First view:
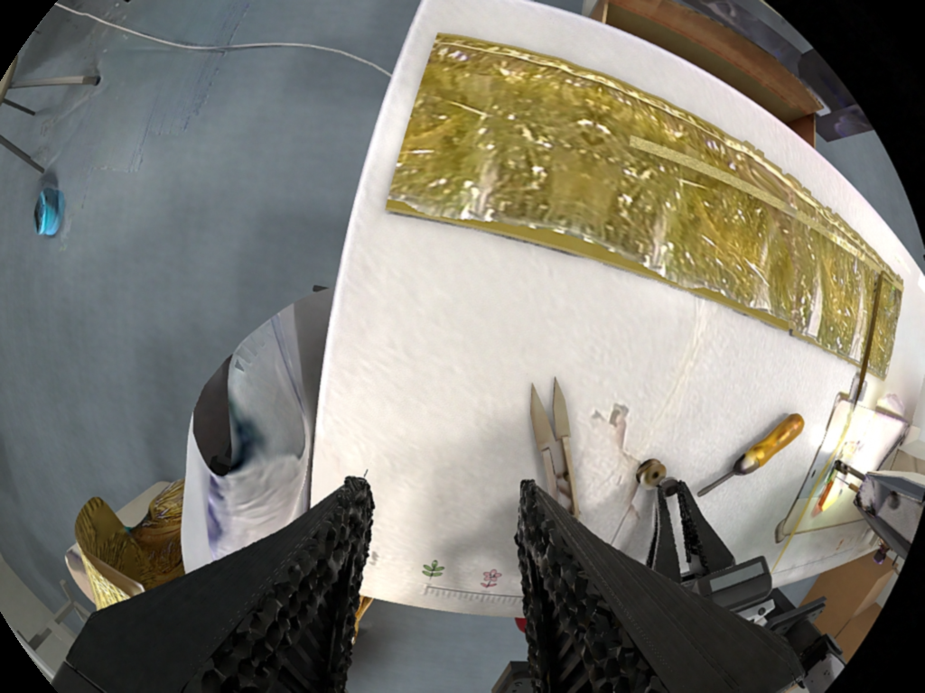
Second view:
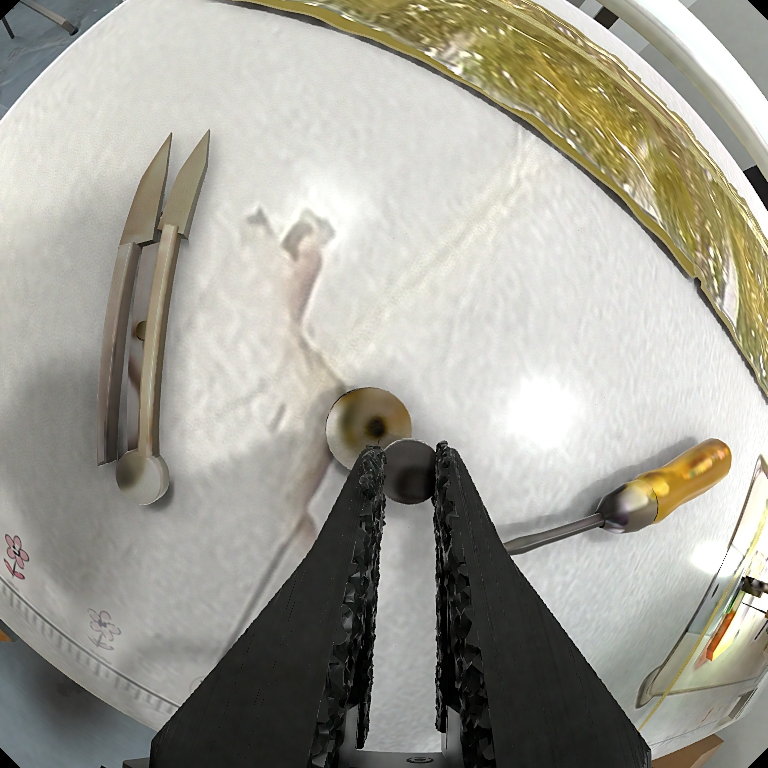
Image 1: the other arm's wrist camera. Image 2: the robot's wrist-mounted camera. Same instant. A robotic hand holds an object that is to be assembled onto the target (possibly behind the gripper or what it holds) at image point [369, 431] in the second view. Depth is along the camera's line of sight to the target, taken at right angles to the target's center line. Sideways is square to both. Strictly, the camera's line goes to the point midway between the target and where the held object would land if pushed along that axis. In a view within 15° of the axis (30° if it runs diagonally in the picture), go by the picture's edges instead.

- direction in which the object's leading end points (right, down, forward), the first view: [0.21, -0.23, 0.95]
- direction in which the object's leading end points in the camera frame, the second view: [0.07, 0.04, 1.00]
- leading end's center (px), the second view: (409, 469)
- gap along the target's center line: 0.55 cm
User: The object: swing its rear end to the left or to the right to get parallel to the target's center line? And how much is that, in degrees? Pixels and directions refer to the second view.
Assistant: right, 14°
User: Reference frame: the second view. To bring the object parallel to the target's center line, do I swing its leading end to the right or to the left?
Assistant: left
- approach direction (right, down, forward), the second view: [-0.17, 0.02, 0.99]
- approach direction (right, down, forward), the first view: [-0.02, -0.18, 0.98]
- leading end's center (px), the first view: (668, 485)
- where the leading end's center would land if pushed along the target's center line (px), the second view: (404, 465)
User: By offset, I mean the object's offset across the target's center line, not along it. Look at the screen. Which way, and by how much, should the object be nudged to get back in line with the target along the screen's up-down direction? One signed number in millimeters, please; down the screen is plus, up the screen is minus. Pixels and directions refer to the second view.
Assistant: -9.9 mm
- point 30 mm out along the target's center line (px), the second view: (391, 448)
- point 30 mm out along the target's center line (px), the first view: (672, 496)
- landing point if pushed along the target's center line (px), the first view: (664, 482)
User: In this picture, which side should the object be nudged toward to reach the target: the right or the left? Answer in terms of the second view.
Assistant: It should be nudged toward the left.
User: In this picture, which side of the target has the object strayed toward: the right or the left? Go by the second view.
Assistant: It has strayed toward the right.
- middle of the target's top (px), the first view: (653, 476)
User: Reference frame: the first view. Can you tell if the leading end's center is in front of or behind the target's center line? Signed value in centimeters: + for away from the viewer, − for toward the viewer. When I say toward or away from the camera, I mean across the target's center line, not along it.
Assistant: +1.33
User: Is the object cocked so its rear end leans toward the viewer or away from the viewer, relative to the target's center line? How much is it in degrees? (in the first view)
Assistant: toward, 8°
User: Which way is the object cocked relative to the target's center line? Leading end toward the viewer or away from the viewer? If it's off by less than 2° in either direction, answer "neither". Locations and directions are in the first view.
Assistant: away
